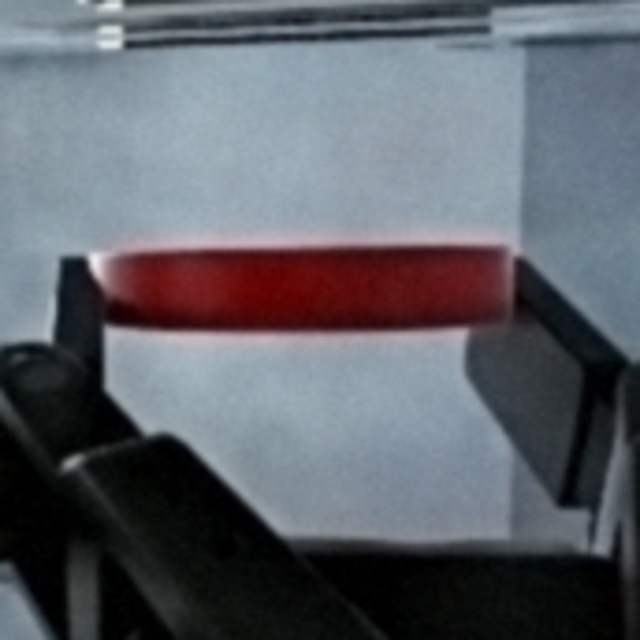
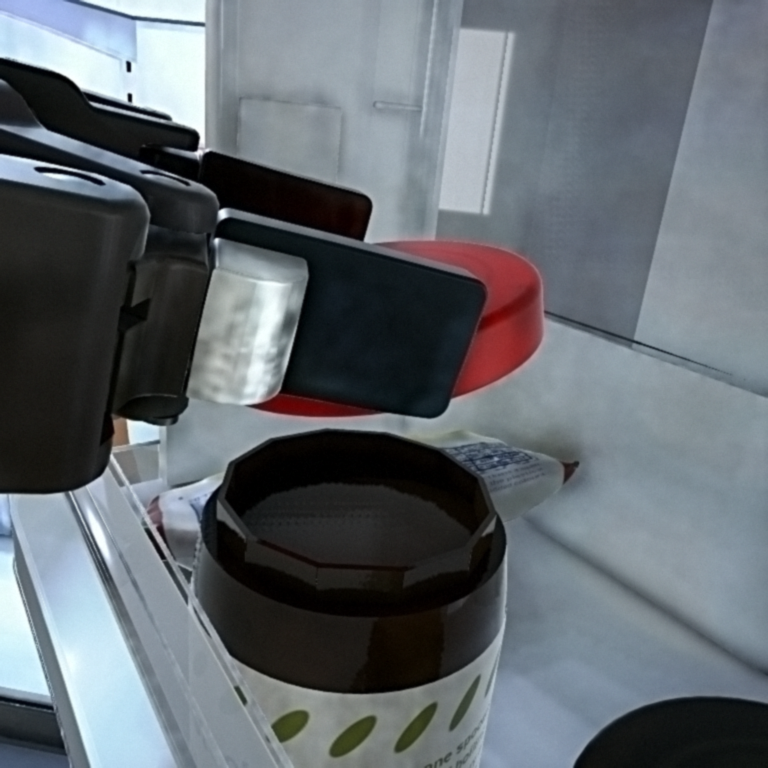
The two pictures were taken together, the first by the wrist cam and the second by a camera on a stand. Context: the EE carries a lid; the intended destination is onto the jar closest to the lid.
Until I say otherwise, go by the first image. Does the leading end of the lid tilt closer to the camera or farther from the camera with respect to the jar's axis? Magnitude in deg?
13° farther
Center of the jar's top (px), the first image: (288, 42)
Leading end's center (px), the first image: (291, 250)
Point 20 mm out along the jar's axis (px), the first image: (288, 172)
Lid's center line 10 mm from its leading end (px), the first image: (293, 314)
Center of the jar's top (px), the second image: (358, 486)
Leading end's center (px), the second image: (373, 338)
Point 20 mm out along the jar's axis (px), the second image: (367, 398)
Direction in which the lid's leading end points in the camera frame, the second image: [0.11, 0.90, 0.43]
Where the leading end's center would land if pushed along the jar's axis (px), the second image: (358, 485)
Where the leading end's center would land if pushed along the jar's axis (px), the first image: (292, 42)
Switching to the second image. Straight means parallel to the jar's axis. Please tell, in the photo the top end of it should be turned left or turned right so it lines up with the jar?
right
